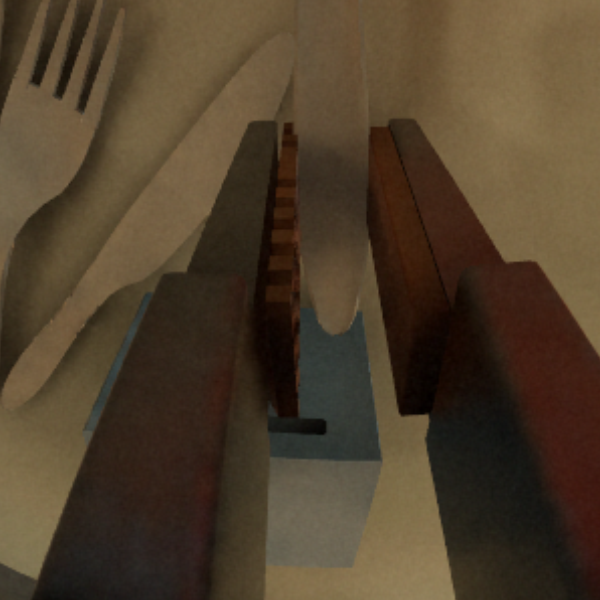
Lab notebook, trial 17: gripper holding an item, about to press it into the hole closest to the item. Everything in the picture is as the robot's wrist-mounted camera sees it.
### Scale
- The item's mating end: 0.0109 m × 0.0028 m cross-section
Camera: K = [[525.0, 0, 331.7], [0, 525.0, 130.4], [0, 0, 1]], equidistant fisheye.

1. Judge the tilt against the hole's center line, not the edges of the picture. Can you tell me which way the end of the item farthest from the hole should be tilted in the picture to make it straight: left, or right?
Right
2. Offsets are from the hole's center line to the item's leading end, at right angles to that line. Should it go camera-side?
Yes.
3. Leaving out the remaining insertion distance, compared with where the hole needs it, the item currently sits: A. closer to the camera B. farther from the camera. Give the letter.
B
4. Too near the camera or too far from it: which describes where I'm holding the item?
Too far from it.
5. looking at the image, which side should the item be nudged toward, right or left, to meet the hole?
left
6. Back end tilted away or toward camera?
toward
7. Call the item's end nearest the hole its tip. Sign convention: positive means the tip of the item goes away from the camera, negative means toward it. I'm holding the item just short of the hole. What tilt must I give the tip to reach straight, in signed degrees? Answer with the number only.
-7
